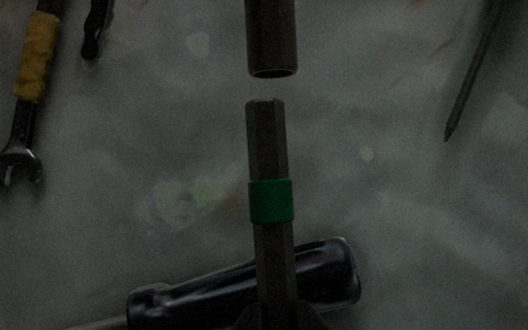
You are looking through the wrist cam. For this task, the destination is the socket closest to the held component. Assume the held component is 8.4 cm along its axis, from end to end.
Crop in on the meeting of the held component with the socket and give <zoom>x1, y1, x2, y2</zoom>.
<zoom>160, 0, 390, 230</zoom>
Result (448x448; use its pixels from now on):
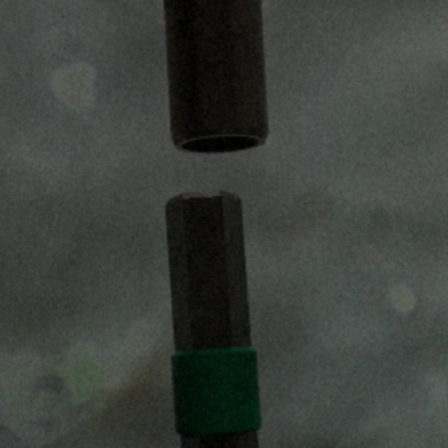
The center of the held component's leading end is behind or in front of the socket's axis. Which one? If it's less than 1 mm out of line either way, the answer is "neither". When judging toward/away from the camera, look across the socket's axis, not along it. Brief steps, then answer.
Leading end at (202, 196), socket at (220, 144)
Gap along the axis ≈ 7.2 mm
Pushed straight in, it lands at (199, 136)
Its miss has a component of 8.8 px toward the viewer
Scale that way ≈ 1.65 px/mm
Offset = 8.8 / 1.65 = 5.3 mm
Answer: In front
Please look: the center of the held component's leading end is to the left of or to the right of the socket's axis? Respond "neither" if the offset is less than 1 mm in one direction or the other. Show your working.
Leading end at (202, 196), socket at (220, 144)
Gap along the axis ≈ 7.2 mm
Pushed straight in, it lands at (199, 136)
Its miss has a component of 20.6 px to the left
Scale that way ≈ 8.11 px/mm
Offset = 20.6 / 8.11 = 2.5 mm
Answer: Left
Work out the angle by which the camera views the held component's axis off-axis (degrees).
80
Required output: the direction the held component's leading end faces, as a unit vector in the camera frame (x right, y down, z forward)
[-0.07, -1.00, 0.03]
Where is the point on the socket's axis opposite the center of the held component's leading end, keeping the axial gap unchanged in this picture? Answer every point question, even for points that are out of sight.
(223, 201)
